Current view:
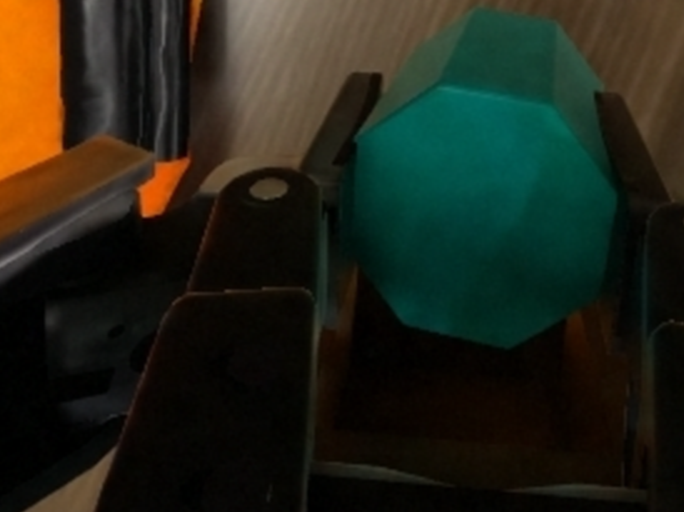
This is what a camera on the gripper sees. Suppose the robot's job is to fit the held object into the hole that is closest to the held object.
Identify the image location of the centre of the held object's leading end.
(474, 253)
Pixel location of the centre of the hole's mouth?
(462, 334)
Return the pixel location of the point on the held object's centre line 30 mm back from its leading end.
(500, 89)
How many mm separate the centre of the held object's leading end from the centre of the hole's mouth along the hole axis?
11.2 mm
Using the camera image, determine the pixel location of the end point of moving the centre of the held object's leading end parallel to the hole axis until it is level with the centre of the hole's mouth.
(468, 316)
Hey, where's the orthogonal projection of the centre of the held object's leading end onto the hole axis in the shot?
(468, 267)
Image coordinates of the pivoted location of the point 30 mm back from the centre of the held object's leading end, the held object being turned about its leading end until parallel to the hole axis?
(490, 80)
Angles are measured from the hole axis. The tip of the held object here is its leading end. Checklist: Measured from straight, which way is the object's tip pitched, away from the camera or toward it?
The tip is pitched 7° away from the camera.
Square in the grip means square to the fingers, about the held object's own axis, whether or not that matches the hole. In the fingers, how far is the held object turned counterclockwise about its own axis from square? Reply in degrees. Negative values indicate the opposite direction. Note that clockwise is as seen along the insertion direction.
-6
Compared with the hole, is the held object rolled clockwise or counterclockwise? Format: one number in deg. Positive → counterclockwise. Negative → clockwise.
-7
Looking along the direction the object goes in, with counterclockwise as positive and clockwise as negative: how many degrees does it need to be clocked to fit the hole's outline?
7°
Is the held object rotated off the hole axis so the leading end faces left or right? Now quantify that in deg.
left, 3 degrees
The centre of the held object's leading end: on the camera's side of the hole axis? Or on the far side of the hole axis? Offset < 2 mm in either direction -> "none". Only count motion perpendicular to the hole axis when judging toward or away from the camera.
far side
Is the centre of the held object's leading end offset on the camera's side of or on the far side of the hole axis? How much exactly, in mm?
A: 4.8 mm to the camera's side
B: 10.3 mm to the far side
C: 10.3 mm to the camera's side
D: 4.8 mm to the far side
D
